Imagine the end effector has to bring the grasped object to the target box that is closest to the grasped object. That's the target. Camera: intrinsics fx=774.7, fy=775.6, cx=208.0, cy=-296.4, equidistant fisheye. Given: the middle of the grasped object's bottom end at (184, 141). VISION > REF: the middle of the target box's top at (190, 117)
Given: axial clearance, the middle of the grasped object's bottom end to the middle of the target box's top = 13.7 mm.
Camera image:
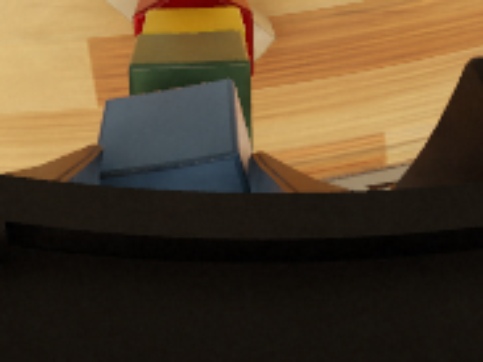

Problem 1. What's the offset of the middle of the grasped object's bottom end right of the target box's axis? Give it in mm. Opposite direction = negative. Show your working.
Leading end at (184, 141), target box at (190, 117)
Gap along the axis ≈ 13.7 mm
Pushed straight on, it lands at (184, 119)
Its miss has a component of 6.6 px left
Scale that way ≈ 4.19 px/mm
Offset = 6.6 / 4.19 = 1.6 mm
=> -1.6

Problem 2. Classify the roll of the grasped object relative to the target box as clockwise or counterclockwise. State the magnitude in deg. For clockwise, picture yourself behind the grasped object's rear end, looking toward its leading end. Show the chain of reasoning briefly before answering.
Across its leading end, its midline runs from (122, 150) to (247, 129)
Matched to the target box, that would run from (120, 141) to (248, 139)
So it's rolled about 11° counterclockwise
=> counterclockwise, 11 deg

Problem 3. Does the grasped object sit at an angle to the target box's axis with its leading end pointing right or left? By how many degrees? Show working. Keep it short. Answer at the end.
Leading end at (184, 141)
10 mm back along its center line: (183, 168)
If it were straight, that would be at (183, 159)
The difference has a component of 0.5 px left
At about 4.75 px/mm, that's 0.5 / 4.75 = 0.1 mm
Its rear end leans asin(0.1 / 10) = 1° that way, so its leading end points right
=> right, 1 deg

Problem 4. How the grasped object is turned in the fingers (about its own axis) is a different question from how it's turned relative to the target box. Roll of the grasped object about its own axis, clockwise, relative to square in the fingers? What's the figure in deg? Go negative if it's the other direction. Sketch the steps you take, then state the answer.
Across its leading end, its midline runs from (122, 150) to (247, 129)
Square in the fingers, that would run from (119, 137) to (248, 143)
So it's rolled about 16° counterclockwise
=> -16

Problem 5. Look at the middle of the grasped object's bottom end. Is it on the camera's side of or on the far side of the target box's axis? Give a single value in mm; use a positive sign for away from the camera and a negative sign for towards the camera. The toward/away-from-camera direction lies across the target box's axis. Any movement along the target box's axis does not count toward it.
0.5

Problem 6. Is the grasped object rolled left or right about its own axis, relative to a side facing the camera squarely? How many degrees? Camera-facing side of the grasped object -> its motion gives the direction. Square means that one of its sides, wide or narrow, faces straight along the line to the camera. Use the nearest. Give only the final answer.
left, 14 deg

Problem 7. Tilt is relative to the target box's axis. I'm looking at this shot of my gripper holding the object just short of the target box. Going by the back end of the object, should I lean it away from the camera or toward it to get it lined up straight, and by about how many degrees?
Toward the camera, 14°

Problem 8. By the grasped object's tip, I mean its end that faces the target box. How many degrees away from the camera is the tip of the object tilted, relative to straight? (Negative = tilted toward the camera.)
-14°

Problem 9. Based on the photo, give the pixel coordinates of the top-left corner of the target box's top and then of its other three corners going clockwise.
(127, 64), (250, 61), (252, 166), (133, 169)

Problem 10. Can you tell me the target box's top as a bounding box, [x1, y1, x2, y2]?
[127, 61, 252, 169]

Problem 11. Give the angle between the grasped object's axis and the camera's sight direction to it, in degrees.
37 deg

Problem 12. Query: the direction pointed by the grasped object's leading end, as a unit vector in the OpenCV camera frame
[-0.01, -0.09, 1.00]
